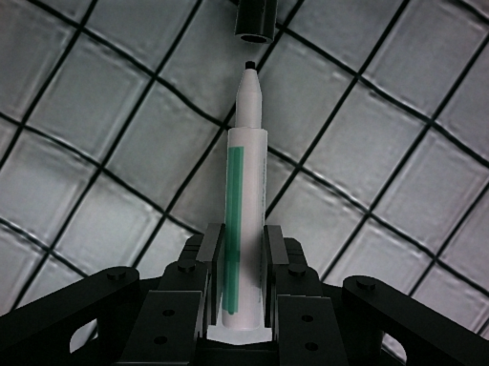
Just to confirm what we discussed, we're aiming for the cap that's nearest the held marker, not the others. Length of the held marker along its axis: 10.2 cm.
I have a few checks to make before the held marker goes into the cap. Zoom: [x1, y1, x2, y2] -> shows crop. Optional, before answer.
[190, 0, 340, 150]
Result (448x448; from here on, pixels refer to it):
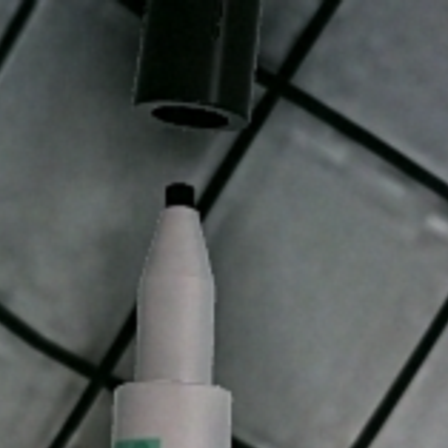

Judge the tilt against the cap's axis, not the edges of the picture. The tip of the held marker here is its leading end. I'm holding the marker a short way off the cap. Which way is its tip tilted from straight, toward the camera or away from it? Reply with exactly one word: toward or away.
away

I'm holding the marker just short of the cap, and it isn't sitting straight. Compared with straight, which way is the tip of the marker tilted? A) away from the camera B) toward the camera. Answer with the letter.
A

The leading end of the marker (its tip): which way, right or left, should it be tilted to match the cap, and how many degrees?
Right, 5°
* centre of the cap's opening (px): (190, 117)
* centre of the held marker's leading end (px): (180, 188)
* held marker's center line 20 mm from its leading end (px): (175, 337)
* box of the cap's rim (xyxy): [152, 106, 228, 127]
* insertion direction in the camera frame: [0.12, -0.99, -0.12]
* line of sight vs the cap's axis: 77°
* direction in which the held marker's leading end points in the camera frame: [0.04, -1.00, 0.06]
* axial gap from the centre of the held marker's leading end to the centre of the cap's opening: 9.6 mm
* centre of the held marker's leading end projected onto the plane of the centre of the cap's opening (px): (189, 113)
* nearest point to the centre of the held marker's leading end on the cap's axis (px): (181, 191)
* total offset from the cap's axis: 1.9 mm
